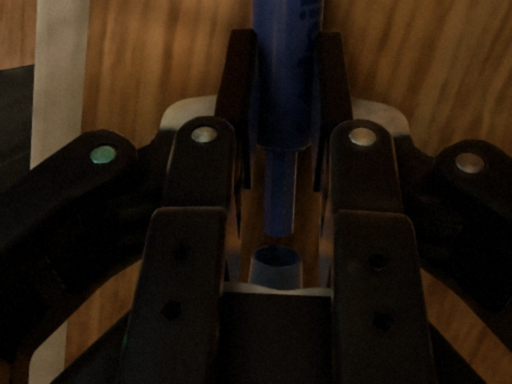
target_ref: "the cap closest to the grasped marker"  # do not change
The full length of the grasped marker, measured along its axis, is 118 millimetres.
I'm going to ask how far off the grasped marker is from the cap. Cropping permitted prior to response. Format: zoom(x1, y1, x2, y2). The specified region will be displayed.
zoom(190, 90, 370, 270)
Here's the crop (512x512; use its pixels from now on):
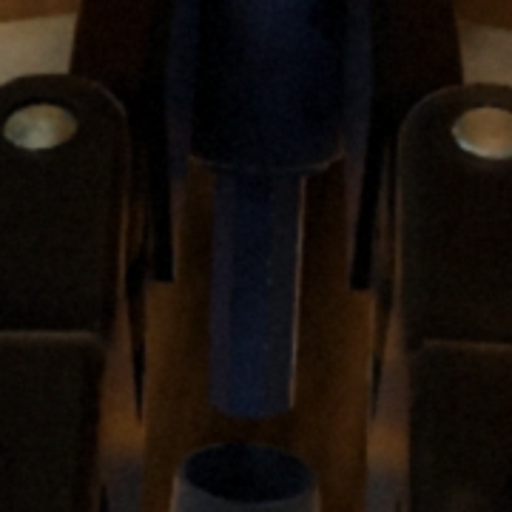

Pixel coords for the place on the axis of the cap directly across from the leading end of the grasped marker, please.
(252, 407)

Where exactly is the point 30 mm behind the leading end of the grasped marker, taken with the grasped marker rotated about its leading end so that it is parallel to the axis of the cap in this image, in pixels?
(271, 114)

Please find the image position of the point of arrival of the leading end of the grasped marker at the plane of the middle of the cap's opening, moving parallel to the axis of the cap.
(246, 464)

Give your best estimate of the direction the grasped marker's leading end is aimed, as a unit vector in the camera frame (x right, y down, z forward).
[-0.02, 0.94, 0.33]

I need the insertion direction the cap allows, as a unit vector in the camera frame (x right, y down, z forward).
[-0.05, 0.94, 0.33]

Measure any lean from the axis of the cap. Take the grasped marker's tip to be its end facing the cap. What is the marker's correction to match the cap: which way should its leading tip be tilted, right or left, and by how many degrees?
Left, 2 degrees

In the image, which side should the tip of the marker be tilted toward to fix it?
Left

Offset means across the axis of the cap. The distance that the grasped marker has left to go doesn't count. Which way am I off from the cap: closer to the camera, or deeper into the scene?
Deeper into the scene.

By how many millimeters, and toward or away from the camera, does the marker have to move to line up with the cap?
1.8 mm toward the camera.

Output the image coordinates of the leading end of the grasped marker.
(251, 400)

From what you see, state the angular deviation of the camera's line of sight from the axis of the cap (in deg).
63°

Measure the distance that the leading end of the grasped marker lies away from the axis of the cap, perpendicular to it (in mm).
1.8 mm

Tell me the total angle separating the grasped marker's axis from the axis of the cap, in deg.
2°
